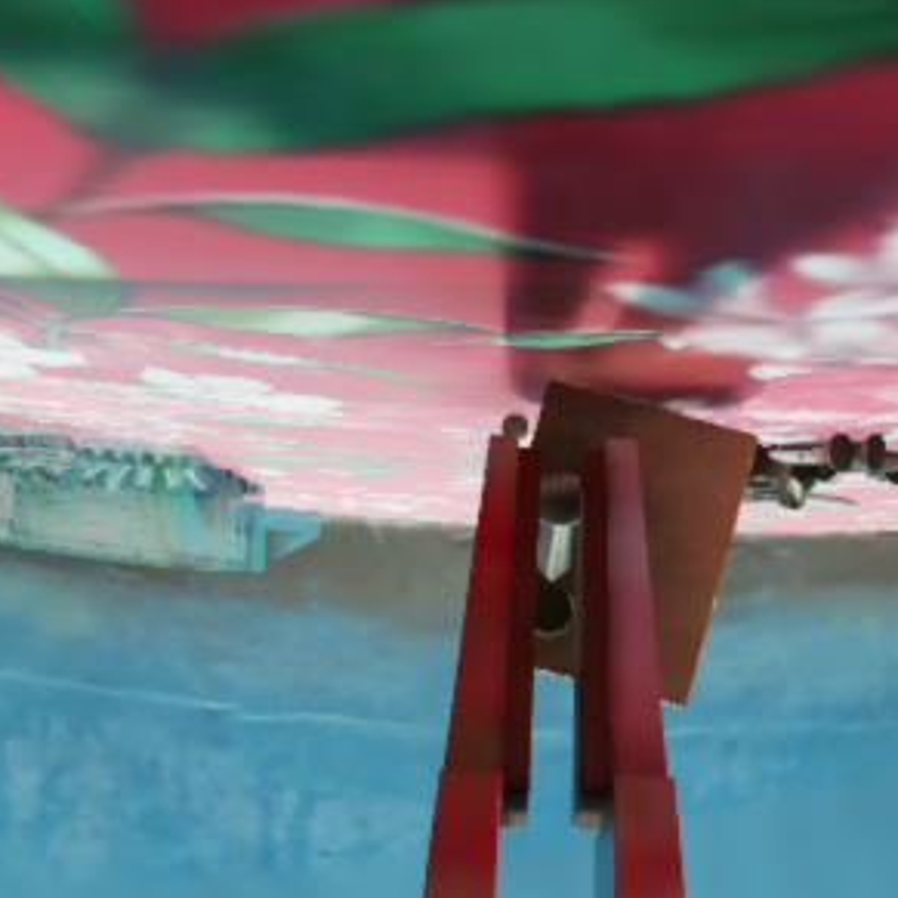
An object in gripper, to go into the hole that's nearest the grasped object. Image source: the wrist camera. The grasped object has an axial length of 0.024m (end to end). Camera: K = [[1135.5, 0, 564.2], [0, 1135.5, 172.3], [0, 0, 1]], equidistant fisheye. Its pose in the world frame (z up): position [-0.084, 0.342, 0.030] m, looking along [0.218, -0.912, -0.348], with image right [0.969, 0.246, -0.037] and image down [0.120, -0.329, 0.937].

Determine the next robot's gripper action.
Swing the object's tail end 2 degrees to the left and 26 degrees toward the bottom of the picture, pivoting on its leading end. Shift the object 4.8 mm toward the bottom of the picture. Then push it straight in.

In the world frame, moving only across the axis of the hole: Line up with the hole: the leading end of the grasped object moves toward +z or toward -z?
+z

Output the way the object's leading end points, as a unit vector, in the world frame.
[0.18, -0.88, 0.45]

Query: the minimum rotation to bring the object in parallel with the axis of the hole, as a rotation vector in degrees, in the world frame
[26, 6, 1]

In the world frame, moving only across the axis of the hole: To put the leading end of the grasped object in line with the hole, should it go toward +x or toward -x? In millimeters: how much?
0.1 mm -x

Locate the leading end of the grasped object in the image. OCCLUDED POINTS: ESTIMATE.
[551, 579]

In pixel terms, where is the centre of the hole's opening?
[548, 611]

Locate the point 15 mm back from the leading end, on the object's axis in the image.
[556, 531]

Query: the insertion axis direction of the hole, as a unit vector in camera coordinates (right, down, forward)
[-0.02, 0.35, 0.94]

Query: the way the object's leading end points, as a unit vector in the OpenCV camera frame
[-0.05, 0.73, 0.68]

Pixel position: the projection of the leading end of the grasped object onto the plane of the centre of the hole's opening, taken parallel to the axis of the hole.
[551, 579]
